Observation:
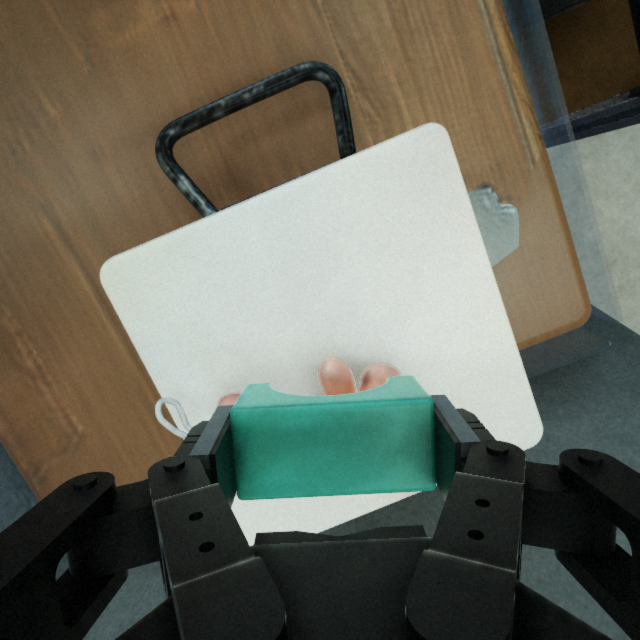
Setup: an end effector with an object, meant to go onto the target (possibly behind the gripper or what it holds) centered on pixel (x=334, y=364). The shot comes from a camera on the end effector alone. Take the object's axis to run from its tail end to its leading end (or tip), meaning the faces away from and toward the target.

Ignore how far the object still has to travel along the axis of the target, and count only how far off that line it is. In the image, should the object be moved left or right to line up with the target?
Right

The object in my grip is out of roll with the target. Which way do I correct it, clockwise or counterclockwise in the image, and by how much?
Counterclockwise, by 19.3°.

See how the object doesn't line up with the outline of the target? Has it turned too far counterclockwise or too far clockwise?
clockwise

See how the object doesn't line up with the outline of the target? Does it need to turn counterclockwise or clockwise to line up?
counterclockwise

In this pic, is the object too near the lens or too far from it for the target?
Too far

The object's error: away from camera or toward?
Away from the camera.

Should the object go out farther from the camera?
No

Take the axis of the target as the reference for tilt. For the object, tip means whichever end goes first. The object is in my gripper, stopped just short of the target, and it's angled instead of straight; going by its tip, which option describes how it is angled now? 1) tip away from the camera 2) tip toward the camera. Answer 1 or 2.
1

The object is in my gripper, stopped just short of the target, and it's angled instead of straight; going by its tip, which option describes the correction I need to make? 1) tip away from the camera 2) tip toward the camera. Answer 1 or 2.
2

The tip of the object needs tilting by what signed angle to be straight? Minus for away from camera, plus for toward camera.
+6.6°
